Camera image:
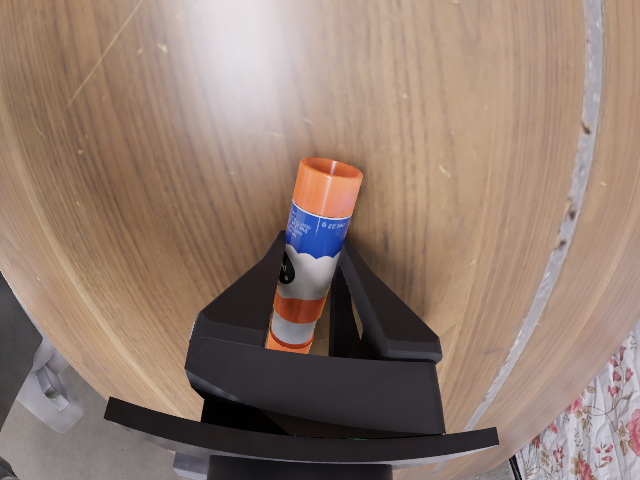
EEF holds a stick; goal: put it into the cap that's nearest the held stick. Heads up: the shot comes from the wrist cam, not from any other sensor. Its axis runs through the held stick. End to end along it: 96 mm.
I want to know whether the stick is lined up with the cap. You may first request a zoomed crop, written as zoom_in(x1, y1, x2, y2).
zoom_in(160, 200, 400, 440)
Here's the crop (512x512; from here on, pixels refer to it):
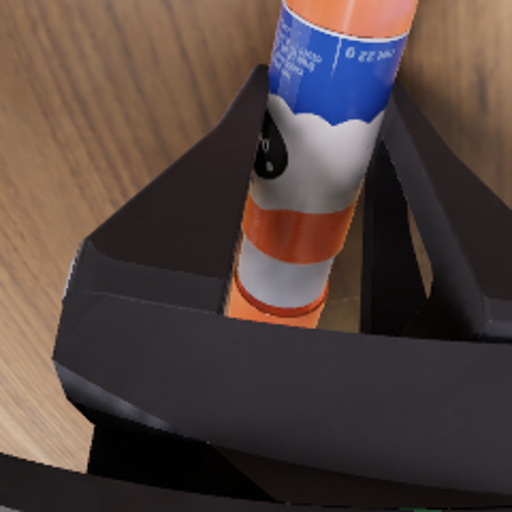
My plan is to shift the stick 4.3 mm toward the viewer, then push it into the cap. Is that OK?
Not yet. That move goes the wrong way. Tilt the stick's rear end 2° toward the viewer, pivoting on its leading end. Move the stick 4.3 mm away from the viewer. Then push it straight in.
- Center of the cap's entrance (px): (281,279)
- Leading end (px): (282,274)
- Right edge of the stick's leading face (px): (325,284)
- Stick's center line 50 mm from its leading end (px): (319,124)
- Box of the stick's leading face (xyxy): [237, 242, 325, 308]
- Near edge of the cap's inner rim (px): (273,313)
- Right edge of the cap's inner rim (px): (325,290)
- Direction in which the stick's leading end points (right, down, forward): [-0.22, 0.85, 0.48]
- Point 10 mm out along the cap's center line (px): (288,256)
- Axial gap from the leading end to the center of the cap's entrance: 7.2 mm
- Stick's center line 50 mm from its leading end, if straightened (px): (320,129)
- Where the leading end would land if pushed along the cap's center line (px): (277,290)
